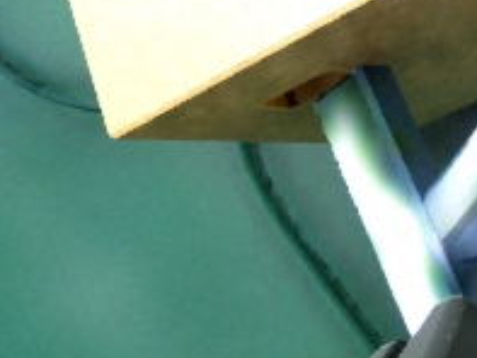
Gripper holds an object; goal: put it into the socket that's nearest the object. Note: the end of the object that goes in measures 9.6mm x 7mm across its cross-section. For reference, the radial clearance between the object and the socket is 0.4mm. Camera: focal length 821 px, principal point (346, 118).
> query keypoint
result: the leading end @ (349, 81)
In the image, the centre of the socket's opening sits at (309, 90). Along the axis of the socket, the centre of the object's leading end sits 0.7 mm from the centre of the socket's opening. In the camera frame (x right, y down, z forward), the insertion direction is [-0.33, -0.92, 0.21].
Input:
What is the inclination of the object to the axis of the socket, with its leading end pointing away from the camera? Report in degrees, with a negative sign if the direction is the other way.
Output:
2

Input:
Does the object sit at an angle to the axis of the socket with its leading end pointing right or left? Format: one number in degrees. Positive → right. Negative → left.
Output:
-1

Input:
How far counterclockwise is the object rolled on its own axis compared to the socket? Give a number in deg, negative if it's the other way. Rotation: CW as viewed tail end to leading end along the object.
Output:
14

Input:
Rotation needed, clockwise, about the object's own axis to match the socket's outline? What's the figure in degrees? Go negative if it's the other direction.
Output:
14

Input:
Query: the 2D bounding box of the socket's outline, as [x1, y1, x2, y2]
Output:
[259, 70, 358, 108]

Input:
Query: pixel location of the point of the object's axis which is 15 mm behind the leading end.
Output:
(393, 195)

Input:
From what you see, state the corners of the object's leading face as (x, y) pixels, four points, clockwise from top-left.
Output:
(306, 98), (356, 64), (393, 64), (343, 97)

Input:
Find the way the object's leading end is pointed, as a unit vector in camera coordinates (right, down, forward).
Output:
[-0.34, -0.91, 0.25]

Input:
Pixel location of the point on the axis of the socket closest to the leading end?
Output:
(311, 95)

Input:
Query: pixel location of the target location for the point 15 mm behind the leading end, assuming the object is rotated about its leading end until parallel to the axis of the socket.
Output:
(392, 196)

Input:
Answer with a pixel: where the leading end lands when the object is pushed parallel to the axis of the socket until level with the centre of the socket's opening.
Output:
(348, 77)
